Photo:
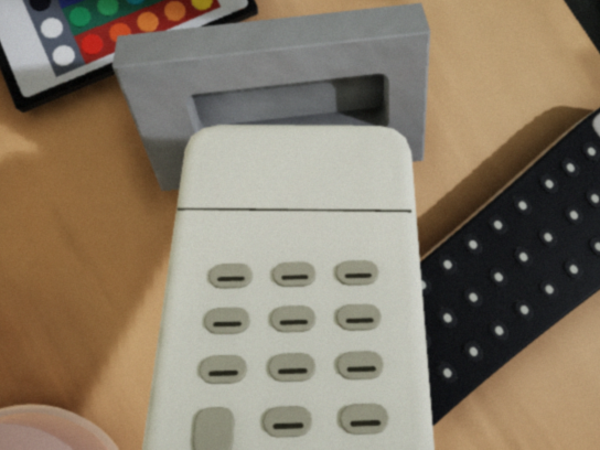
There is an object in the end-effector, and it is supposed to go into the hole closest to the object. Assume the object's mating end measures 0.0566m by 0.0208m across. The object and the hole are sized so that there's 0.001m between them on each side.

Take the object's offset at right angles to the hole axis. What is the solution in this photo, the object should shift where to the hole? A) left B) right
A
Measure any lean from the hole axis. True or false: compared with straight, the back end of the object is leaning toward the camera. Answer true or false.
false
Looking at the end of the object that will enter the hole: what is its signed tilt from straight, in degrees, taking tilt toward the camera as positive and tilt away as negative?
7°
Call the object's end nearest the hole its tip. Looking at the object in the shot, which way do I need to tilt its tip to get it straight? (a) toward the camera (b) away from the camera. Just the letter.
b
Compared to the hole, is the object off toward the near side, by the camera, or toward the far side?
Toward the near side, 8.6 mm.
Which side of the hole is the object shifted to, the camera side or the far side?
The camera side, 8.6 mm.
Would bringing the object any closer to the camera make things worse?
Yes
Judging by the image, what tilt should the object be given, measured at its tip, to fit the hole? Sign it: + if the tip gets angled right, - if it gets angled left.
-5°
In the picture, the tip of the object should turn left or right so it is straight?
left
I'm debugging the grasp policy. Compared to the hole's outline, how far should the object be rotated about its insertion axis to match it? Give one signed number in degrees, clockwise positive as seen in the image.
-4°
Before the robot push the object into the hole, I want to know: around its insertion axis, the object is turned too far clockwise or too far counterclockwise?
Too far clockwise
